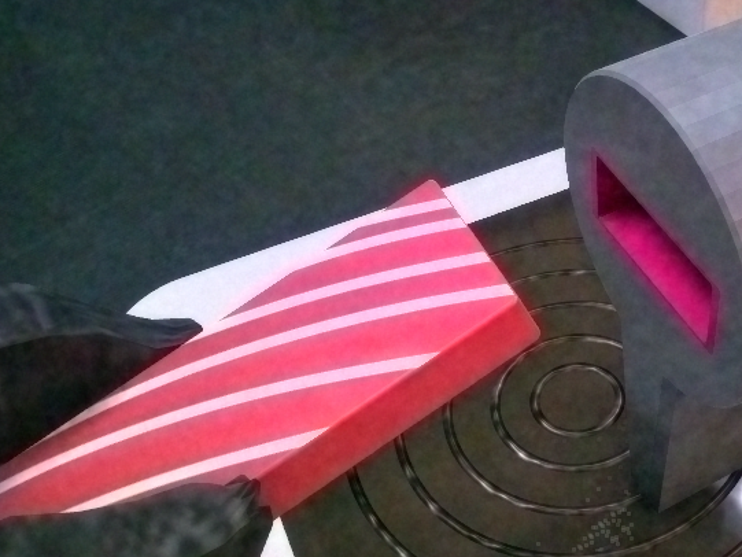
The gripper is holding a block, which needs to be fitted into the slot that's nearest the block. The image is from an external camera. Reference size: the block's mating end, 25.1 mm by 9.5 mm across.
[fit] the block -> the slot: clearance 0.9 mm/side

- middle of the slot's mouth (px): (650, 248)
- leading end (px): (489, 253)
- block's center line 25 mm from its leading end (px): (327, 363)
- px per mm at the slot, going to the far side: 3.0
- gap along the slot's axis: 17.5 mm
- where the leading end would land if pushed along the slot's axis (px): (603, 205)
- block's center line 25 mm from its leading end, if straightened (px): (306, 330)
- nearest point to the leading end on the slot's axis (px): (530, 301)

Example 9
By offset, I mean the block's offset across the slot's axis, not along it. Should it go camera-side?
Yes.

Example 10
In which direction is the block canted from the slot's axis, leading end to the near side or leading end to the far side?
near side

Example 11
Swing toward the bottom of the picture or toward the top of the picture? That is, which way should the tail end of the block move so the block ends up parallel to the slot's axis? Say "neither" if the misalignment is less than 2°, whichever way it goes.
up

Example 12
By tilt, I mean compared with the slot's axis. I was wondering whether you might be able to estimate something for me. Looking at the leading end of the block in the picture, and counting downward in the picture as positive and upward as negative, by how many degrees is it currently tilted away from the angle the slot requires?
-11°
